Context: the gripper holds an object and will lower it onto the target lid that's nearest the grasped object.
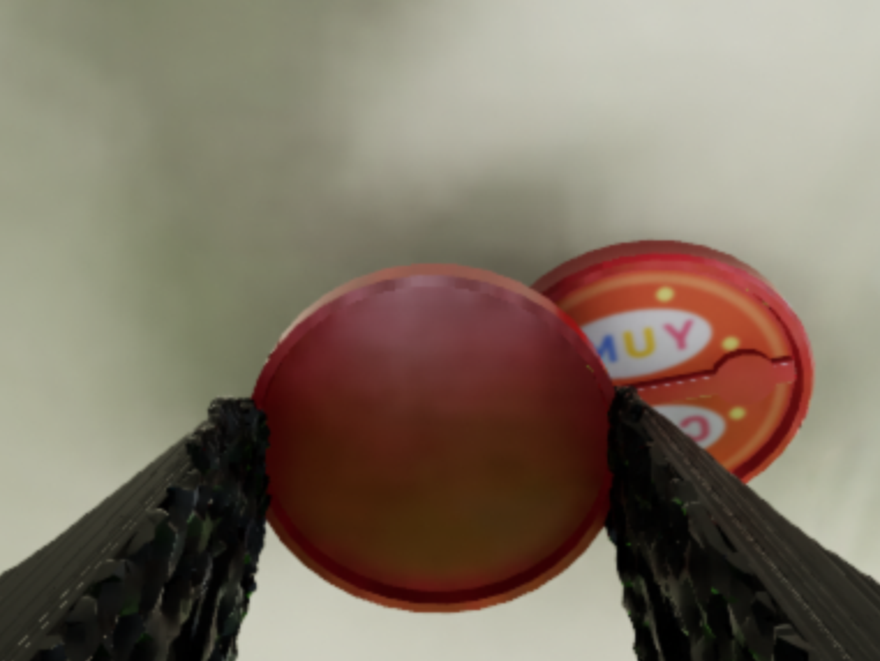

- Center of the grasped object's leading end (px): (435, 432)
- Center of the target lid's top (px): (649, 396)
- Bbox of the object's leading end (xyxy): [254, 261, 617, 585]
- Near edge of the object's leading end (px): (403, 262)
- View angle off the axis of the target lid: 44 degrees
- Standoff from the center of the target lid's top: 12.0 mm
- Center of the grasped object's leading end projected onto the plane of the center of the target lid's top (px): (438, 372)
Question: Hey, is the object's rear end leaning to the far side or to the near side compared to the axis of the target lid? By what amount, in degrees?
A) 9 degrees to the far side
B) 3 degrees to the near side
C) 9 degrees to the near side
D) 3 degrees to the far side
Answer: C
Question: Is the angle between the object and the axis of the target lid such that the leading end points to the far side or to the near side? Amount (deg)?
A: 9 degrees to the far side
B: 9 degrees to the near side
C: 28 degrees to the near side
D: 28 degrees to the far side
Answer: A
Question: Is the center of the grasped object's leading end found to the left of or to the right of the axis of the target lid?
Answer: Left
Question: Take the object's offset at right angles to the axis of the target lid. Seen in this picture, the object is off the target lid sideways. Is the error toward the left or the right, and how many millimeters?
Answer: Toward the left, 31.3 mm
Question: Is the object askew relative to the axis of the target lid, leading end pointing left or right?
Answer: Left
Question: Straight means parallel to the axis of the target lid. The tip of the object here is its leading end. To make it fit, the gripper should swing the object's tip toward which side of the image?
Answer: Right
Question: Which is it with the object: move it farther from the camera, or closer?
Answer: Move it farther from the camera, 9.0 mm.
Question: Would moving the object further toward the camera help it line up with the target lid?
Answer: No
